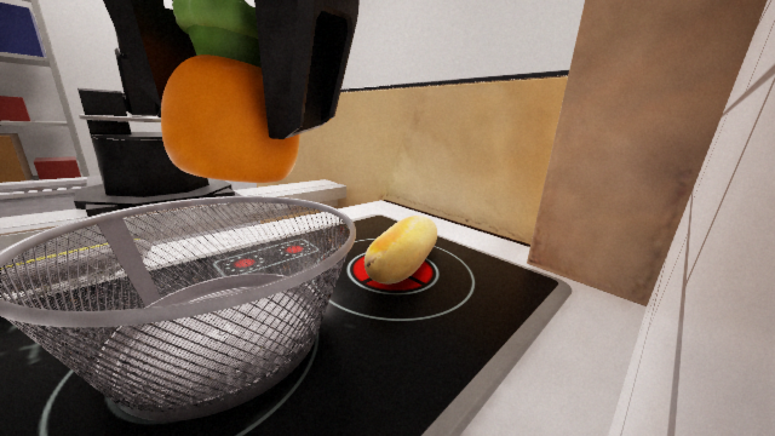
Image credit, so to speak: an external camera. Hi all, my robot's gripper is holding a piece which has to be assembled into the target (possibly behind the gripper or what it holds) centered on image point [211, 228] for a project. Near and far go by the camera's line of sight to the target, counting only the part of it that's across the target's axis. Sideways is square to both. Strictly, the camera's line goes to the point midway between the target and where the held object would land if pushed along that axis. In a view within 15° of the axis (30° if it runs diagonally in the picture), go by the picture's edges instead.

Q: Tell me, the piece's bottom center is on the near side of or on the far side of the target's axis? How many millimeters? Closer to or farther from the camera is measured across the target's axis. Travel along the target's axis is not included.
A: near side, 26.9 mm
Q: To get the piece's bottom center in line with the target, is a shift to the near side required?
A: no
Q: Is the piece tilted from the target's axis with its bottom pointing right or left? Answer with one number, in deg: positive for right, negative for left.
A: -9
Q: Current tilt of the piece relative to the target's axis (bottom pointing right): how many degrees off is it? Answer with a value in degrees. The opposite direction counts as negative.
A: -9
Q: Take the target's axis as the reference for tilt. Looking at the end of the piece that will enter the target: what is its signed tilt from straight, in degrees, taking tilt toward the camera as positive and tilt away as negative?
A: 2°
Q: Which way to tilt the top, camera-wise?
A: Toward the camera.
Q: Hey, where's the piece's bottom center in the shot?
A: (235, 176)
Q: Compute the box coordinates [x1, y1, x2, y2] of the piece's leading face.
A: [177, 168, 283, 185]
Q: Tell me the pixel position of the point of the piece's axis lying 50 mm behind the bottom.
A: (243, 16)
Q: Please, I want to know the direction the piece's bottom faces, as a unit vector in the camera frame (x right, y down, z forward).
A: [-0.16, 0.96, 0.21]
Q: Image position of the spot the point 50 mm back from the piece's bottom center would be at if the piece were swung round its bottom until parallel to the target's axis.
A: (213, 5)
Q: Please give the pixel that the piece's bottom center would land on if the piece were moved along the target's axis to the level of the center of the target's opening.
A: (244, 247)
